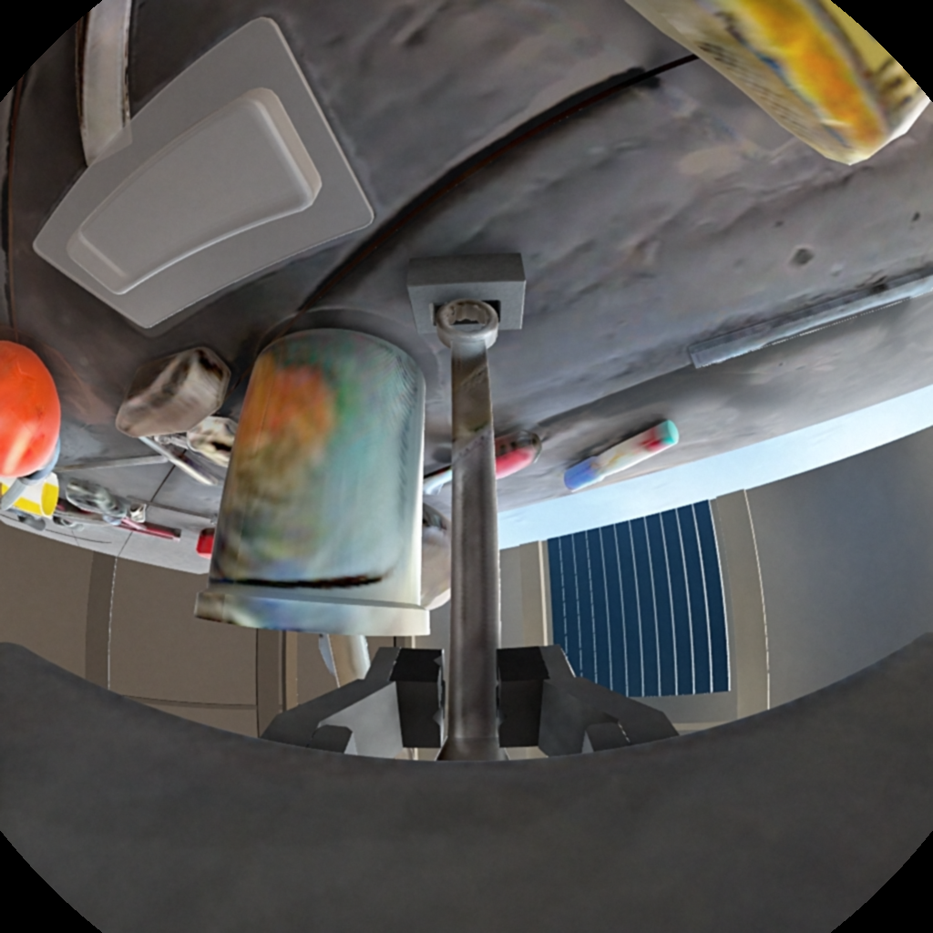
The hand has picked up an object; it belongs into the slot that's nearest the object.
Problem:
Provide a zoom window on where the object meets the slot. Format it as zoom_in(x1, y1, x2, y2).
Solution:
zoom_in(330, 190, 590, 450)
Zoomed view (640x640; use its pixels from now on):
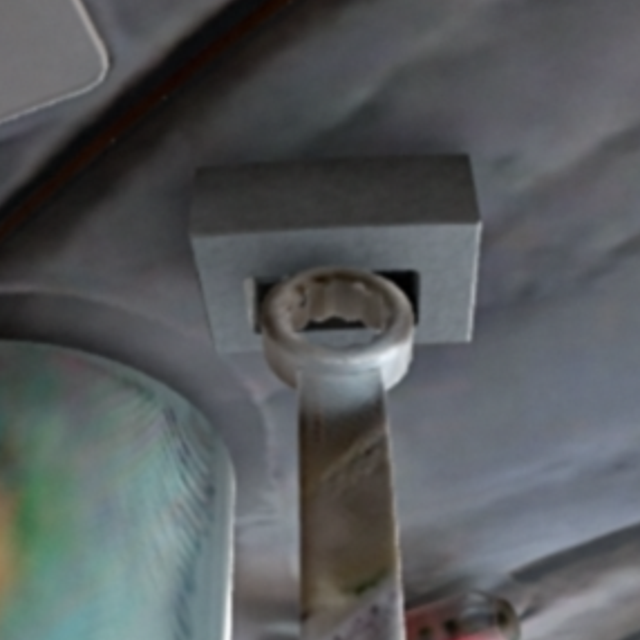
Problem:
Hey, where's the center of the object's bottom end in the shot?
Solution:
(334, 284)
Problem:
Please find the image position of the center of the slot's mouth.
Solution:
(333, 302)
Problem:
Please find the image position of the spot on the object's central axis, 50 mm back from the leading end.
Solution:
(336, 547)
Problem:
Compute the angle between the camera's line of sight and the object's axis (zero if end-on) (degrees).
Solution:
40°
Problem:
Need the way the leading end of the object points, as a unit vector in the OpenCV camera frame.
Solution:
[-0.01, -0.88, 0.47]
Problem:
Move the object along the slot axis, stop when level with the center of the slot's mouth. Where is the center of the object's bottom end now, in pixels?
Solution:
(333, 276)
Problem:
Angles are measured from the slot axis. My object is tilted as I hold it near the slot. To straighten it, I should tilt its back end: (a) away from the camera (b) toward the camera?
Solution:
a
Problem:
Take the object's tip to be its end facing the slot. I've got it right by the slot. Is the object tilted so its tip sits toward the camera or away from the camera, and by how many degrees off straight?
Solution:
Tip away from the camera, 6°
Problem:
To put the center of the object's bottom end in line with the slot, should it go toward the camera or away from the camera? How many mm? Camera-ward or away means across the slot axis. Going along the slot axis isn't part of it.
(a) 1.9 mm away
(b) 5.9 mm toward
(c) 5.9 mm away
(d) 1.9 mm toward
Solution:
c
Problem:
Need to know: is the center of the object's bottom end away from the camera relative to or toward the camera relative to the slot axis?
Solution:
toward
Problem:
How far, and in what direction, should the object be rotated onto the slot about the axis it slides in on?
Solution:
3 degrees counterclockwise
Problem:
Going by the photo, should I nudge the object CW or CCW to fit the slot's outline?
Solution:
Nudge it 3° CCW.
